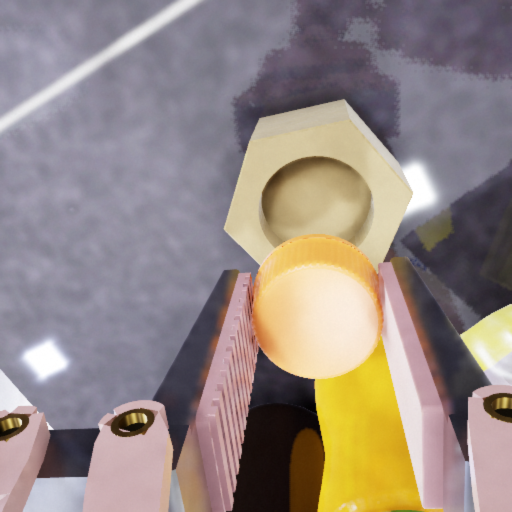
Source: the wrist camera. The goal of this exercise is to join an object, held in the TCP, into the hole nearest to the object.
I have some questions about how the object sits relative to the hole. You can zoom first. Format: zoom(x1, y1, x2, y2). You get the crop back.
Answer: zoom(150, 100, 440, 390)
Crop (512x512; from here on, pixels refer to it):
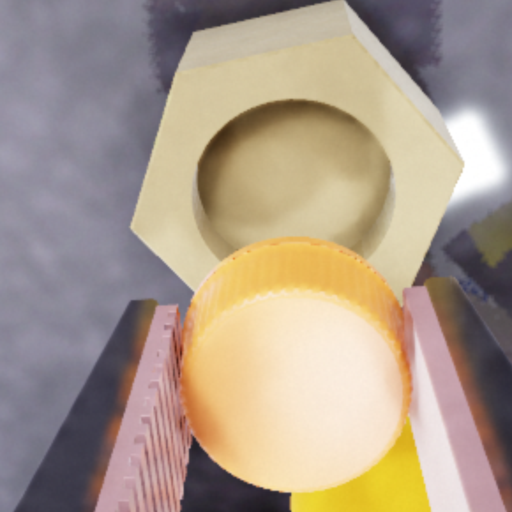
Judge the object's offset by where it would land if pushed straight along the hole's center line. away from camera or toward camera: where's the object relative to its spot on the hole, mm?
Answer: away from camera, 9 mm
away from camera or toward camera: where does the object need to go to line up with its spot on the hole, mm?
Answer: toward camera, 9 mm
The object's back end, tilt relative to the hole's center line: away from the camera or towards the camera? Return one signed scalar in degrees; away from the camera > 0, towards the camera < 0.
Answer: -5
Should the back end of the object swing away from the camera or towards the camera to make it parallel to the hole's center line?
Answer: away
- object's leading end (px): (293,341)
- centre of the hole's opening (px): (292,198)
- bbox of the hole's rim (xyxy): [191, 99, 395, 289]
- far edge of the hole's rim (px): (293,289)
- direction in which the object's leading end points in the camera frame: [0.10, -0.34, 0.94]
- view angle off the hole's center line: 21°
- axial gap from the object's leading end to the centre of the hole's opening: 35 mm
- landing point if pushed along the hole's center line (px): (293,246)
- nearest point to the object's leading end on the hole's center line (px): (293,285)
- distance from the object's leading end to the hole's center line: 9 mm
